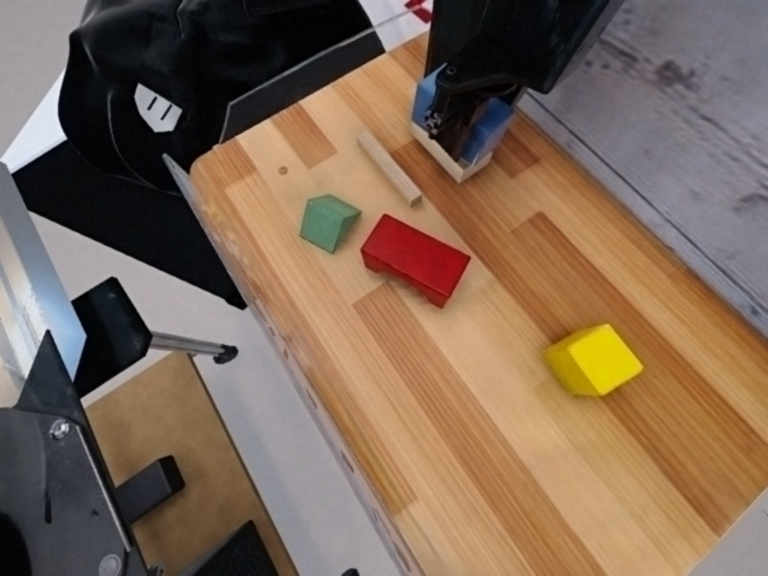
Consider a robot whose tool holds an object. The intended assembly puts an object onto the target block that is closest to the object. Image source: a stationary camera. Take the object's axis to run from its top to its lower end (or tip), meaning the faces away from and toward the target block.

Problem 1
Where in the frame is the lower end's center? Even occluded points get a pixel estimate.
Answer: (453, 132)
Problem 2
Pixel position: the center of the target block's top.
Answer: (451, 133)
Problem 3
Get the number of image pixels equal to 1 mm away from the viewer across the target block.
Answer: 1.1
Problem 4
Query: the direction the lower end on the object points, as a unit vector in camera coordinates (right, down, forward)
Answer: [-0.03, 0.35, 0.94]
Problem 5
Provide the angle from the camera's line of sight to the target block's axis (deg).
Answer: 44 degrees
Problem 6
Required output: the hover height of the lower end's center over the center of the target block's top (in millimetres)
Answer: 3 mm
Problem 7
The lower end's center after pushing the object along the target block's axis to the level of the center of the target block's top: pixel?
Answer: (452, 136)
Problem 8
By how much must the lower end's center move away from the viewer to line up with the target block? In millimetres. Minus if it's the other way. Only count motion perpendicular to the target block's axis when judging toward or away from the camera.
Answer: 2
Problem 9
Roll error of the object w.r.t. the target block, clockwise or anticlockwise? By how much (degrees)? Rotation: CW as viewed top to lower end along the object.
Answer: anticlockwise, 9 degrees
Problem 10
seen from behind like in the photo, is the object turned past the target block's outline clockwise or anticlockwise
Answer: anticlockwise
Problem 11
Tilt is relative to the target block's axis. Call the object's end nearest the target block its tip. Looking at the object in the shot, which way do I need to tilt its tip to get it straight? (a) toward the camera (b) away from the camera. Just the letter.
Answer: b
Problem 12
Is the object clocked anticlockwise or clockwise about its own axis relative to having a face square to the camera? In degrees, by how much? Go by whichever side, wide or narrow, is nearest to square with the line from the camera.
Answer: clockwise, 28 degrees
